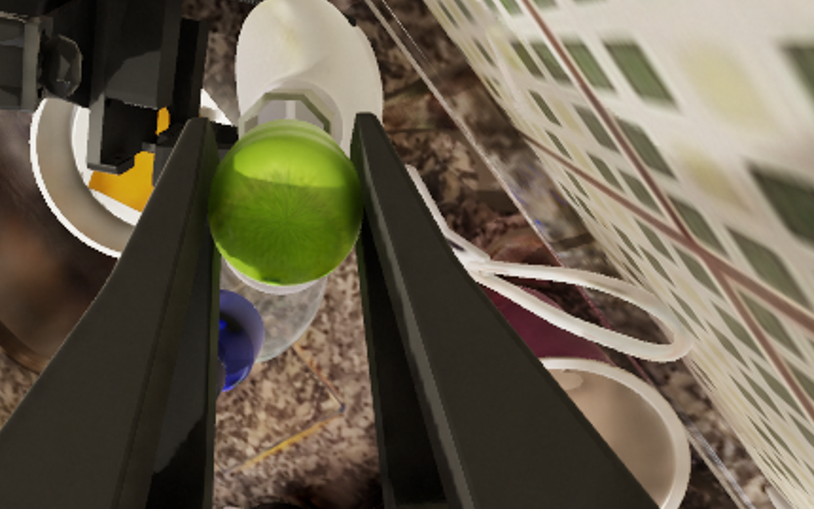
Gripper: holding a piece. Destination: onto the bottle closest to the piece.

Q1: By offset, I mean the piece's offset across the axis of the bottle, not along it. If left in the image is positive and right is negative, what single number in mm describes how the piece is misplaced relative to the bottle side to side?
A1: -1 mm
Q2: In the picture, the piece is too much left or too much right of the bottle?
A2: Too much right
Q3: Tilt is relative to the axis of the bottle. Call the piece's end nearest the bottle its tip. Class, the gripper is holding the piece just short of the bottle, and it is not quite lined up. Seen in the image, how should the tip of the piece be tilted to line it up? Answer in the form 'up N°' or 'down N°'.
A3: up 4°
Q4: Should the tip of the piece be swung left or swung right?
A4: It should be swung right.
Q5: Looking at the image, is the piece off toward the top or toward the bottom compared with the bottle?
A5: It's off toward the bottom of the image.
